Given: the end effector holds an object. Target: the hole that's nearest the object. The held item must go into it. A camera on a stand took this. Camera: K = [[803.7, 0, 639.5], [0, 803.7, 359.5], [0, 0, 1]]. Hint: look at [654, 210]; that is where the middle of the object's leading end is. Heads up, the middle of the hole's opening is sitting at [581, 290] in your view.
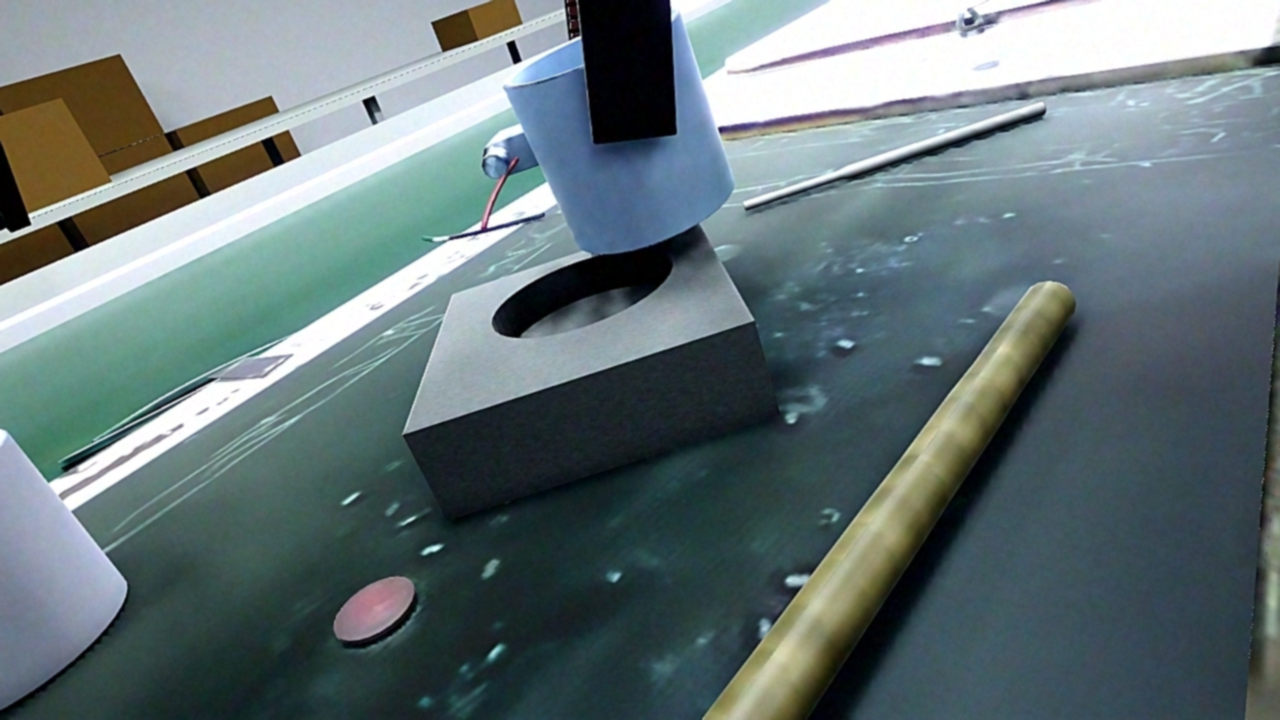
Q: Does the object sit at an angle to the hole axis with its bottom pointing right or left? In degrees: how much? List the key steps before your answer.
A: Bottom at [654, 210]
20 mm back along its center line: [632, 155]
If it were straight, that would be at [635, 152]
The difference has a component of 4.4 px left
At about 3.14 px/mm, that's 4.4 / 3.14 = 1.4 mm
Its upper end leans asin(1.4 / 20) = 4° that way, so its bottom points right
=> 4° right
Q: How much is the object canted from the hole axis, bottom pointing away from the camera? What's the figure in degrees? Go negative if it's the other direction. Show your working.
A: If it were straight, the object would be seen about 74° from end-on
It's seen about 70° from end-on
Its upper end leans 74 - 70 = 4° toward the camera, so its bottom points away from the camera
=> 4
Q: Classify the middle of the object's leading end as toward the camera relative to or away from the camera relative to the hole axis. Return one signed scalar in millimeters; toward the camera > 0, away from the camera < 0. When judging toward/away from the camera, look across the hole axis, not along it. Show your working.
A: Bottom at [654, 210], hole at [581, 290]
Gap along the axis ≈ 11.7 mm
Pushed straight in, it lands at [664, 243]
Its miss has a component of 17.8 px away from the camera
Scale that way ≈ 0.98 px/mm
Offset = 17.8 / 0.98 = 18.2 mm
=> -18.2
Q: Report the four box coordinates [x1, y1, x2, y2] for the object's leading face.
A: [576, 170, 735, 255]
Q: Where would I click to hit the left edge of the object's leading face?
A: [576, 243]
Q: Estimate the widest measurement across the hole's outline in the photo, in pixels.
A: 191
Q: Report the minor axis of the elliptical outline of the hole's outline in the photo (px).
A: 64
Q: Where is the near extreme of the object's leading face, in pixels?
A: [669, 239]
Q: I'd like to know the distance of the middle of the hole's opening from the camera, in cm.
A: 25.6 cm
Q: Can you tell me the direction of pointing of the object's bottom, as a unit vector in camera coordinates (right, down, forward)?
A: [0.36, 0.80, 0.49]
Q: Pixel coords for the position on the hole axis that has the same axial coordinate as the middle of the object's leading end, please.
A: [569, 257]
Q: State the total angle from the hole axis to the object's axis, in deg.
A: 6
